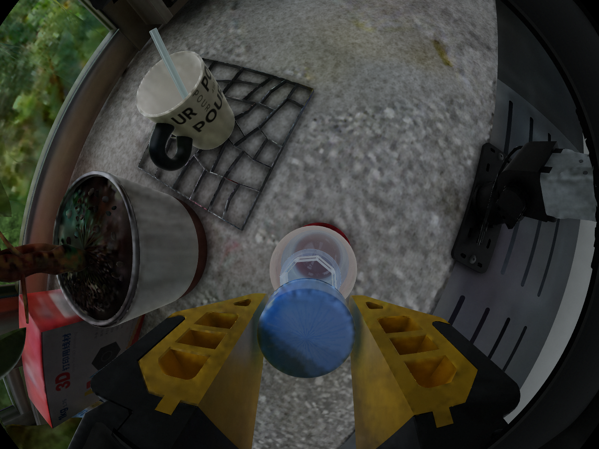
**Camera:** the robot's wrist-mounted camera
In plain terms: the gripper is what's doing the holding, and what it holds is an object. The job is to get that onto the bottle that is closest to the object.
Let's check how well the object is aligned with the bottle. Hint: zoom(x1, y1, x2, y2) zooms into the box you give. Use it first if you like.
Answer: zoom(190, 220, 370, 400)
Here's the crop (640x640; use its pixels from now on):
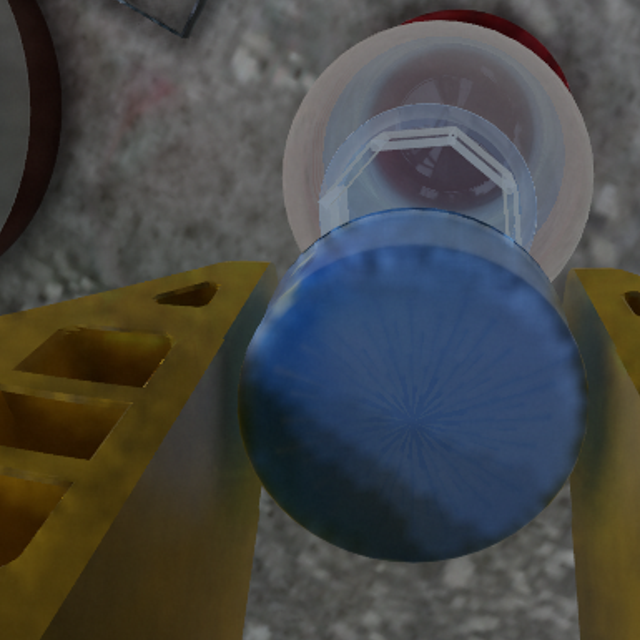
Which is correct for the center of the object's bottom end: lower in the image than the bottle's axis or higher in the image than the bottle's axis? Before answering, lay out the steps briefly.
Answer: Leading end at x=415, y=353, bottle at x=420, y=236
Gap along the axis ≈ 18.1 mm
Pushed straight on, it lands at x=424, y=309
Its miss has a component of 72.9 px toward the bottom of the picture
Scale that way ≈ 7.7 px/mm
Offset = 72.9 / 7.7 = 9.5 mm
Final answer: lower
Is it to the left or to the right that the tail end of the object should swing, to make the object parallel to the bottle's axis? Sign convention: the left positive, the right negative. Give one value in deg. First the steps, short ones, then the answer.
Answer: Leading end at x=415, y=353
10 mm back along its center line: x=413, y=385
If it were straight, that would be at x=408, y=384
The difference has a component of 5.4 px to the right
At about 10.53 px/mm, that's 5.4 / 10.53 = 0.5 mm
Its tail end leans asin(0.5 / 10) = 3° that way, so its leading end points to the left
Final answer: +3
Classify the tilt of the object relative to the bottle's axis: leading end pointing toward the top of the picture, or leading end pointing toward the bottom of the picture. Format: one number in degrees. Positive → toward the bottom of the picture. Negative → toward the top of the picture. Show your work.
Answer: Leading end at x=415, y=353
10 mm back along its center line: x=413, y=385
If it were straight, that would be at x=408, y=384
The difference has a component of 1.0 px toward the bottom of the picture
At about 9.62 px/mm, that's 1.0 / 9.62 = 0.1 mm
Its tail end leans asin(0.1 / 10) = 1° that way, so its leading end points toward the top of the picture
Final answer: -1
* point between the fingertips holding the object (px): x=416, y=301
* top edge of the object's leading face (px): x=415, y=205
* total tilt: 3 degrees
